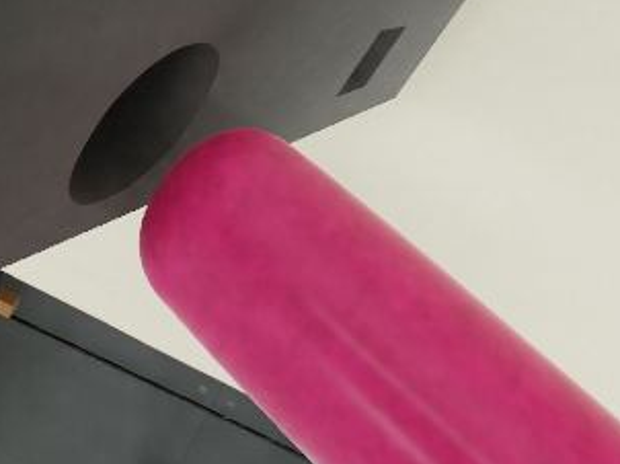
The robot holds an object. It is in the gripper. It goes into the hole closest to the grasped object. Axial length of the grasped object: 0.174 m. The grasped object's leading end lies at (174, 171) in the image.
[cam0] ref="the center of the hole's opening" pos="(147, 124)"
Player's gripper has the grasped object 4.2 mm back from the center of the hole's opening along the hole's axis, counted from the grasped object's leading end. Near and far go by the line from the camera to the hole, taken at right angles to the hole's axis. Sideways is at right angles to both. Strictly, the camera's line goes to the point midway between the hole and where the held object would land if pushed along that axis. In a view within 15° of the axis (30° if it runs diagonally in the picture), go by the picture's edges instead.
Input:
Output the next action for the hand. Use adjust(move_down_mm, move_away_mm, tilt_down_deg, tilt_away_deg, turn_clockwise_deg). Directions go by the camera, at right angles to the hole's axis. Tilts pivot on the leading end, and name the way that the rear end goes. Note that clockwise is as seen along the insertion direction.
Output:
adjust(-1.7, -5.3, 1, -1, 0)
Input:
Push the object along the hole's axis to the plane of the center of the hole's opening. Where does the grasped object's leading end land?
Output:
(149, 147)
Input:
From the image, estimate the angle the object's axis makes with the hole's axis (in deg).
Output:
1 deg
